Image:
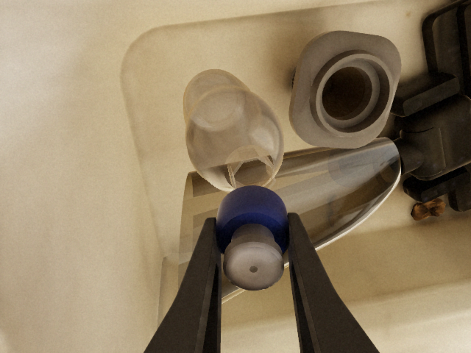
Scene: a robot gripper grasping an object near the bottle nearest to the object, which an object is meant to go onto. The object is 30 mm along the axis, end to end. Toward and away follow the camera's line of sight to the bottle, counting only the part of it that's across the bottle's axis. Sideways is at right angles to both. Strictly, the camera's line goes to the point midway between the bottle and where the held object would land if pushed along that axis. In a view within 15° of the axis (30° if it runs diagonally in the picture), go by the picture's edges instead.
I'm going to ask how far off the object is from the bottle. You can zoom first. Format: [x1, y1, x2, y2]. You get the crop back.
[120, 130, 320, 330]
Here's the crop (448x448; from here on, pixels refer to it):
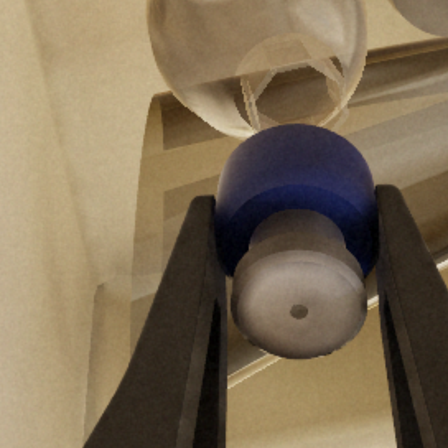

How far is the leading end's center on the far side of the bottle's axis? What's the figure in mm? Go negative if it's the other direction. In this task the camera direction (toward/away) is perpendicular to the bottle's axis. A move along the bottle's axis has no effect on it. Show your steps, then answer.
Leading end at (295, 193), bottle at (299, 108)
Gap along the axis ≈ 26.1 mm
Pushed straight on, it lands at (270, 128)
Its miss has a component of 6.7 px away from the camera
Scale that way ≈ 4.45 px/mm
Offset = 6.7 / 4.45 = 1.5 mm
=> 1.5

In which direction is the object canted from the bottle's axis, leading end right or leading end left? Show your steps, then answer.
Leading end at (295, 193)
30 mm back along its center line: (299, 311)
If it were straight, that would be at (340, 307)
The difference has a component of 39.3 px left
At about 7.54 px/mm, that's 39.3 / 7.54 = 5.2 mm
Its tail end leans asin(5.2 / 30) = 10° that way, so its leading end points right
=> right
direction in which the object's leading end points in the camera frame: [0.03, -0.41, 0.91]
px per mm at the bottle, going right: 5.0
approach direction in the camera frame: [-0.15, -0.39, 0.91]
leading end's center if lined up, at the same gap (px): (330, 169)
